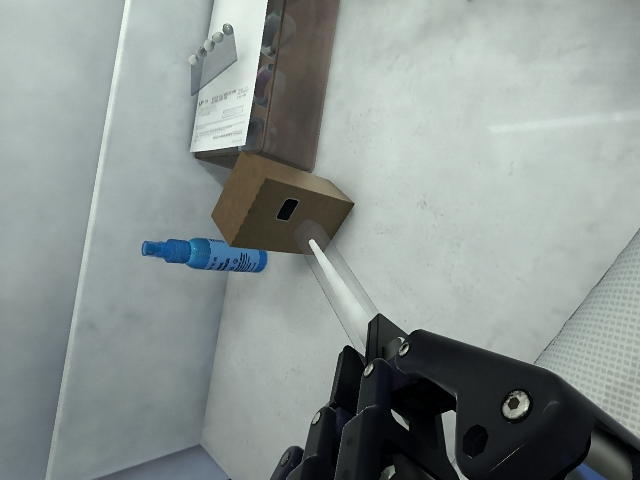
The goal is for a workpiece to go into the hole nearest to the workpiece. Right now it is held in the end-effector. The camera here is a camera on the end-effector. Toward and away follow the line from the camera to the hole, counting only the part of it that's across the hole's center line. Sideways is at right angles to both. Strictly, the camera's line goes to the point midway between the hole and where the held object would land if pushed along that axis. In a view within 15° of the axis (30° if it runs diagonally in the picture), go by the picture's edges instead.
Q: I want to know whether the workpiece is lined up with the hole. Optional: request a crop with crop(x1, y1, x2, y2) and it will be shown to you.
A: crop(230, 150, 380, 300)
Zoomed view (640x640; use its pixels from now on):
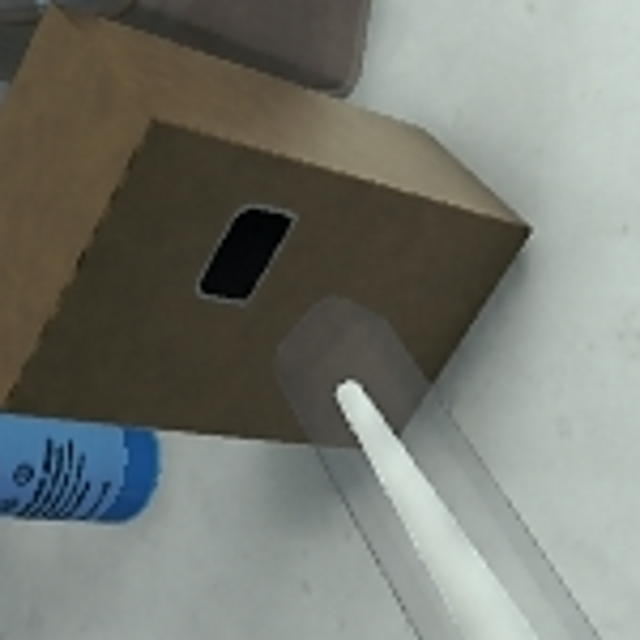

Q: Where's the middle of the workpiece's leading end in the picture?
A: (317, 330)

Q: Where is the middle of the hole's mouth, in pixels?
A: (244, 254)

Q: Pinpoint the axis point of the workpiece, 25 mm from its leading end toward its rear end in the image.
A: (375, 425)

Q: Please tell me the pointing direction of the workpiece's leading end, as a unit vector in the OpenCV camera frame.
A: [-0.38, -0.59, 0.71]

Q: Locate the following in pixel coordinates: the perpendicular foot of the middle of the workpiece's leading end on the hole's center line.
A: (336, 362)

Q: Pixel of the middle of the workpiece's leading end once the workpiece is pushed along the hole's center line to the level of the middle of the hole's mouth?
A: (224, 222)

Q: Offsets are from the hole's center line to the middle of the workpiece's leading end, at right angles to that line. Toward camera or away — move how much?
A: 9 mm away from the camera.

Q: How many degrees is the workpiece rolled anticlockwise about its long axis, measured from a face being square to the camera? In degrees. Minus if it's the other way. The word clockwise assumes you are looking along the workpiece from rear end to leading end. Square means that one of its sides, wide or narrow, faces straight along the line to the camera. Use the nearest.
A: 24

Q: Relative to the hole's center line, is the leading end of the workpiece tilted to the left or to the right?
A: Right

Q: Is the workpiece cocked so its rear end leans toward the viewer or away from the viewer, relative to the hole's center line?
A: Toward

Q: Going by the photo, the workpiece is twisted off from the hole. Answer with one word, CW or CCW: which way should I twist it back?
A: CCW

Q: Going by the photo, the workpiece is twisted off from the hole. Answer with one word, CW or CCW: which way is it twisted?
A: CW
